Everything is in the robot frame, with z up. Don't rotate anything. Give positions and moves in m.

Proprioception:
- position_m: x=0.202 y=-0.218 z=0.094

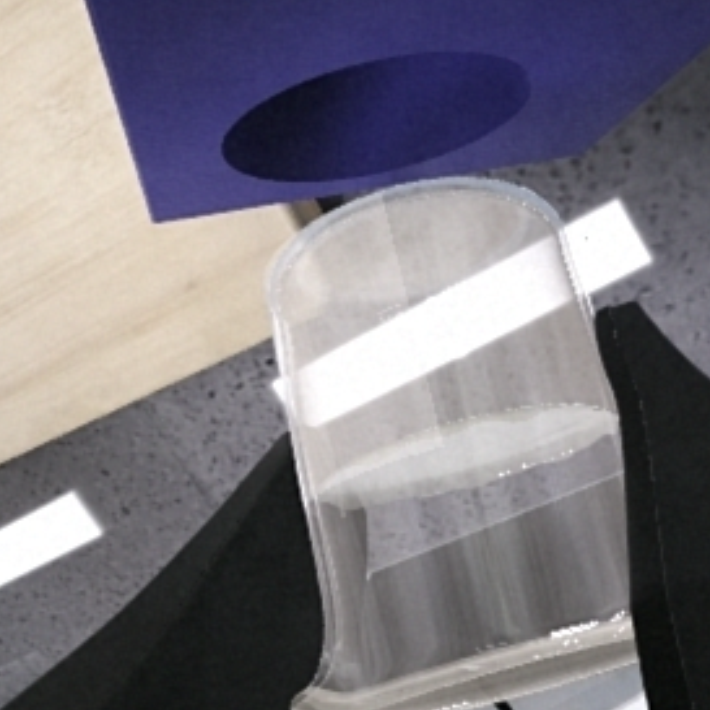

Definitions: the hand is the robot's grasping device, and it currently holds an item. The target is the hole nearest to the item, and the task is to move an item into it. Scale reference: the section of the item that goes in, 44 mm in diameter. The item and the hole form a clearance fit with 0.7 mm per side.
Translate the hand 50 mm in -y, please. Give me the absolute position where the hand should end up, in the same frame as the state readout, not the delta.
x=0.202 y=-0.268 z=0.094
